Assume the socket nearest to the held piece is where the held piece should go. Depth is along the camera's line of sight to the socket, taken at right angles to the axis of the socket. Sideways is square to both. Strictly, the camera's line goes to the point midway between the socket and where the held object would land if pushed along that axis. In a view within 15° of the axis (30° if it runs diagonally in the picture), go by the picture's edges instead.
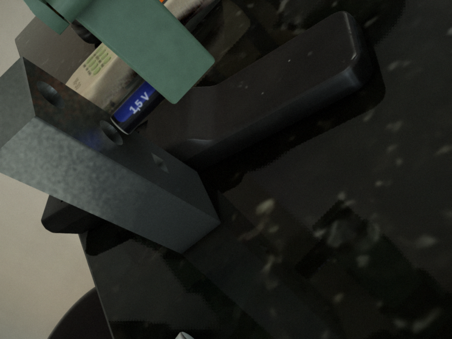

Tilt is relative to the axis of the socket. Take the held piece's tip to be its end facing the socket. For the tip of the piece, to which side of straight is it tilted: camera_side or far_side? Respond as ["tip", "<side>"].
["tip", "camera_side"]
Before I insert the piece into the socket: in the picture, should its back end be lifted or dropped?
Dropped
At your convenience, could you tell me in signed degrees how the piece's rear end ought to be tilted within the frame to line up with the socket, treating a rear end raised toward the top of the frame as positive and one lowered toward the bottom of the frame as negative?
-4°
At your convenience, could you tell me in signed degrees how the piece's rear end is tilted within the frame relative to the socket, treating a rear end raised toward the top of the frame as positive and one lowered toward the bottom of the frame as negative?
+4°
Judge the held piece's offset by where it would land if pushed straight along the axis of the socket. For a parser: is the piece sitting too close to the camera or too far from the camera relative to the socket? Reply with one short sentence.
It is too far from the camera.
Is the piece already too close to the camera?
No
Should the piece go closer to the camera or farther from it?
Closer
